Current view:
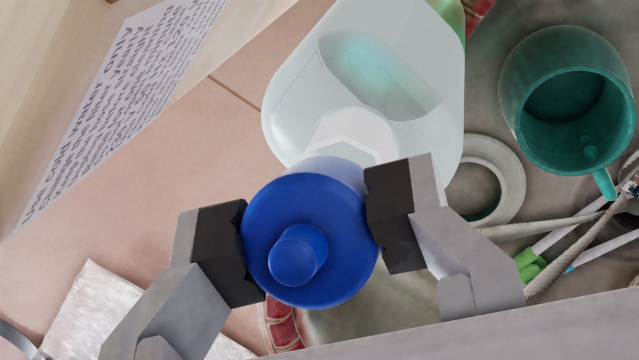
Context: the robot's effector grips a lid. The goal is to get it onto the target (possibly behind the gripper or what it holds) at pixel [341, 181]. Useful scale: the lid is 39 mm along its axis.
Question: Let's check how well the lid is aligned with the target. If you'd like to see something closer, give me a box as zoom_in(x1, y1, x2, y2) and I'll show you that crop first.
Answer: zoom_in(160, 20, 500, 360)
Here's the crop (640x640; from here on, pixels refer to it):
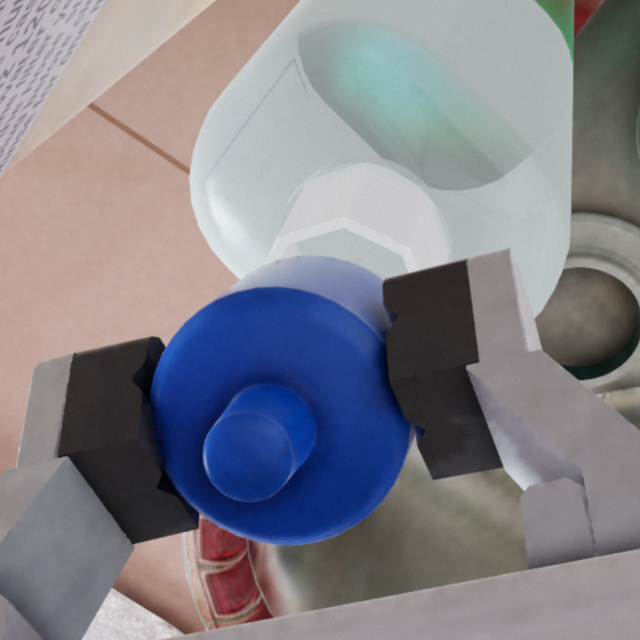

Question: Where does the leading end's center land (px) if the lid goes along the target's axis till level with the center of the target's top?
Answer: (324,345)

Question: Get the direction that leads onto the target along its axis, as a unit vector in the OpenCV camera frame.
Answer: [0.18, -0.41, 0.89]

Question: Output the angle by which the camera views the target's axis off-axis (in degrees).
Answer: 26

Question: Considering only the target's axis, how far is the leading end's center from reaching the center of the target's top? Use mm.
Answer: 7 mm

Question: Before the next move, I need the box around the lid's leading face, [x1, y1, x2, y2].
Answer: [203, 254, 430, 480]

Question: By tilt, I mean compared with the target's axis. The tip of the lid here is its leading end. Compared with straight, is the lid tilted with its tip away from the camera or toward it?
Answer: It's tilted with its tip away from the camera.

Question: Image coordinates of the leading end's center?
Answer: (315,368)

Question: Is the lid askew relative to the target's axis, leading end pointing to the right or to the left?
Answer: right

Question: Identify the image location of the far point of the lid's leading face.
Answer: (274,470)

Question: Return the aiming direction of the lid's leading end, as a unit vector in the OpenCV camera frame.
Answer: [0.19, -0.19, 0.96]

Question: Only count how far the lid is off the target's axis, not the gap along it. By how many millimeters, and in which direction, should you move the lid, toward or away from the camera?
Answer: 6 mm toward the camera

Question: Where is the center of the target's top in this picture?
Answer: (341,304)

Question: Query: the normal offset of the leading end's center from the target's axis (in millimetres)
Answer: 6
